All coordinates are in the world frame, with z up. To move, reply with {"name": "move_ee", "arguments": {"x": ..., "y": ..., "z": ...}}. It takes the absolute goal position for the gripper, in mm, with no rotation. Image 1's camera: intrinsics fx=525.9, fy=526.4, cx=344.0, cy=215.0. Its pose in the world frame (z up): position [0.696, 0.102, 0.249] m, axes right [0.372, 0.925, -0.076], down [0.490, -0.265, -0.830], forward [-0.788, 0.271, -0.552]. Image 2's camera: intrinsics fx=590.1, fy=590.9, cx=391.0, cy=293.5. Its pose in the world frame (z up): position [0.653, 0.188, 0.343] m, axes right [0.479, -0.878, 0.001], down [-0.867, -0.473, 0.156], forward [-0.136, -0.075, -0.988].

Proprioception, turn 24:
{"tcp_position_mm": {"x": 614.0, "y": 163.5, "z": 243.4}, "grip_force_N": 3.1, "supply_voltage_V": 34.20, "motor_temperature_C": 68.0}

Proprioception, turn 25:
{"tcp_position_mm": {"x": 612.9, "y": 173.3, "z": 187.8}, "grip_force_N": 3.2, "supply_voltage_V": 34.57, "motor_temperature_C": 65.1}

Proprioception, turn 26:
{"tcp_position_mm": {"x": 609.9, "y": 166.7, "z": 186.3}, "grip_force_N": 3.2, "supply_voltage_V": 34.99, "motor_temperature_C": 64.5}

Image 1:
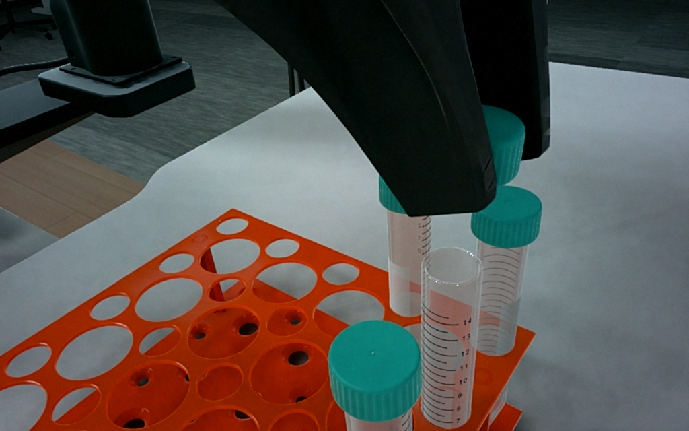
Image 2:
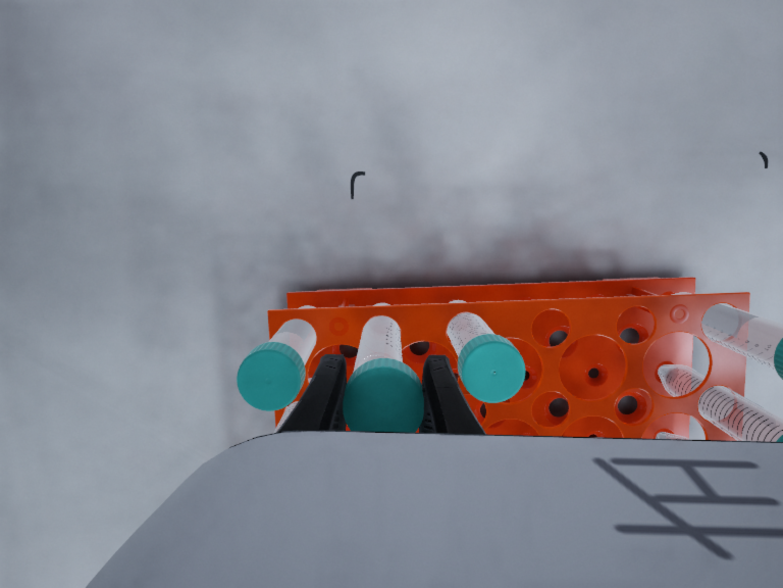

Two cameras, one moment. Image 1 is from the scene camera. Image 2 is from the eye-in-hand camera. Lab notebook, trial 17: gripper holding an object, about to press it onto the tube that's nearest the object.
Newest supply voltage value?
34.99 V
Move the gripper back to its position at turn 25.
{"name": "move_ee", "arguments": {"x": 612.9, "y": 173.3, "z": 187.8}}
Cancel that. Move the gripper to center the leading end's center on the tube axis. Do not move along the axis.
{"name": "move_ee", "arguments": {"x": 604.6, "y": 166.5, "z": 186.3}}
